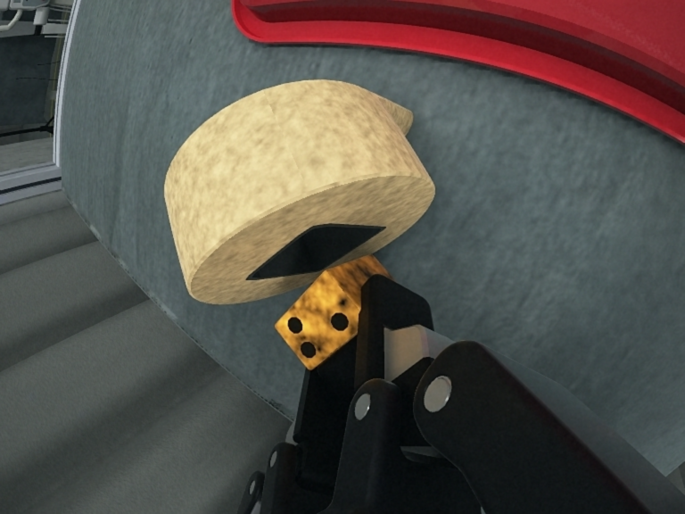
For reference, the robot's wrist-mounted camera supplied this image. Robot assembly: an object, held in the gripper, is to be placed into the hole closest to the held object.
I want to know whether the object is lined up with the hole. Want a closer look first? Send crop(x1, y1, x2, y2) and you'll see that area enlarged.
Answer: crop(190, 180, 420, 410)
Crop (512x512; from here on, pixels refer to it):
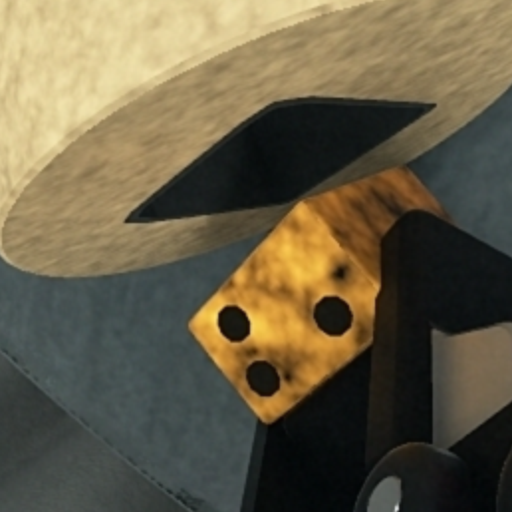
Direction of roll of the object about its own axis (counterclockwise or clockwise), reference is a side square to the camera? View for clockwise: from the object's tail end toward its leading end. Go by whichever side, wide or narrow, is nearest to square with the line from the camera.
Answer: Counterclockwise
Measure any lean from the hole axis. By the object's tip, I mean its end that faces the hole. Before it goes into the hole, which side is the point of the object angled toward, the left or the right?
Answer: It's angled toward the left.
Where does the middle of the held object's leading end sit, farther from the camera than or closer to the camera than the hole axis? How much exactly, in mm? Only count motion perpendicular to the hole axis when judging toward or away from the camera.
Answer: Closer, 1 mm
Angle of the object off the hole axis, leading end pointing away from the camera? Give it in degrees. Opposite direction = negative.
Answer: 1
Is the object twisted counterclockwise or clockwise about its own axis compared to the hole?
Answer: Clockwise
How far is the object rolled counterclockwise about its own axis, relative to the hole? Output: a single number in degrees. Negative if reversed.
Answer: -3
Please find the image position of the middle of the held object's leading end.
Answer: [300, 239]
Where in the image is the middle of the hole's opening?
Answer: [284, 162]
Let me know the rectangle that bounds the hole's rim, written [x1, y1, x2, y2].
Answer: [127, 101, 429, 222]
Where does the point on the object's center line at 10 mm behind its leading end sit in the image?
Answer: [344, 291]
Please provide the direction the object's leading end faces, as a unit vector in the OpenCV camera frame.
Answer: [-0.64, -0.74, 0.21]
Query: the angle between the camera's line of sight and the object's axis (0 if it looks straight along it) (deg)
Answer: 80°
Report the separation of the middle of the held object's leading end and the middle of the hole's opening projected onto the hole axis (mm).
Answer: 12 mm
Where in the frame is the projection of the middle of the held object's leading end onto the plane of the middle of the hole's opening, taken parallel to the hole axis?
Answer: [269, 166]
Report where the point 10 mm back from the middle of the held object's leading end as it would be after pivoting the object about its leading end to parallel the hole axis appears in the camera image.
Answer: [327, 301]
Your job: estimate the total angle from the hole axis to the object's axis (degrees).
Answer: 16°
